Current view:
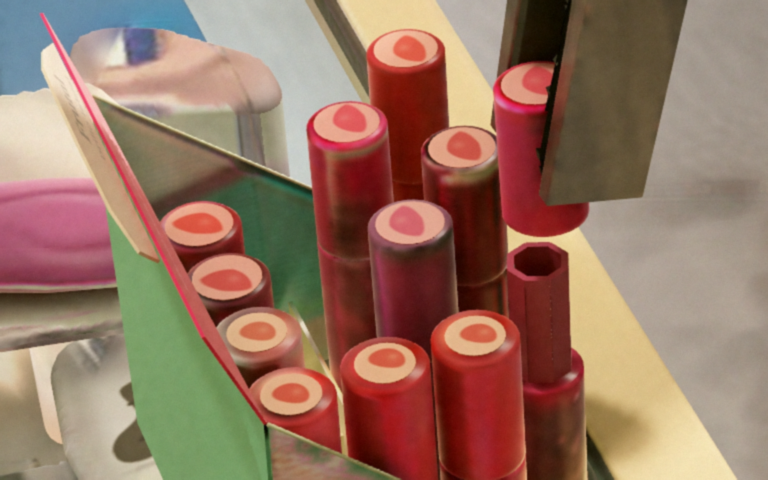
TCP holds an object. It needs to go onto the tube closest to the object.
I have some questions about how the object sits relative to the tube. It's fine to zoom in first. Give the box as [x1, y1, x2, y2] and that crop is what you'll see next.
[390, 60, 680, 350]
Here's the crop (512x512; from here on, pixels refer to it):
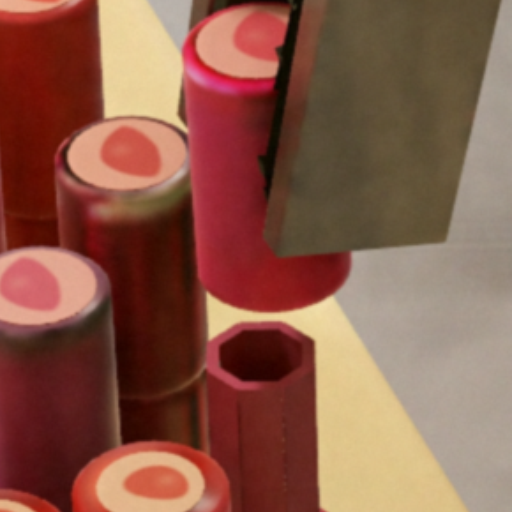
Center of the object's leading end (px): [274, 269]
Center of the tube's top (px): [260, 354]
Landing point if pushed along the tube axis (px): [278, 350]
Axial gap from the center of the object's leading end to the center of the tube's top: 12 mm
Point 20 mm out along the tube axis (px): [254, 211]
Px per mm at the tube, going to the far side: 5.6

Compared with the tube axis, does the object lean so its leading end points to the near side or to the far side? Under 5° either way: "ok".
ok

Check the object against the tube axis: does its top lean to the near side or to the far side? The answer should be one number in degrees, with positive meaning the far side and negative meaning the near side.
1

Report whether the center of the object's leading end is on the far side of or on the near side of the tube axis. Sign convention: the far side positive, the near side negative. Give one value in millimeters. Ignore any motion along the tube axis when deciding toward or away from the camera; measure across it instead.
1
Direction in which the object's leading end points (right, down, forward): [0.08, 0.80, 0.60]
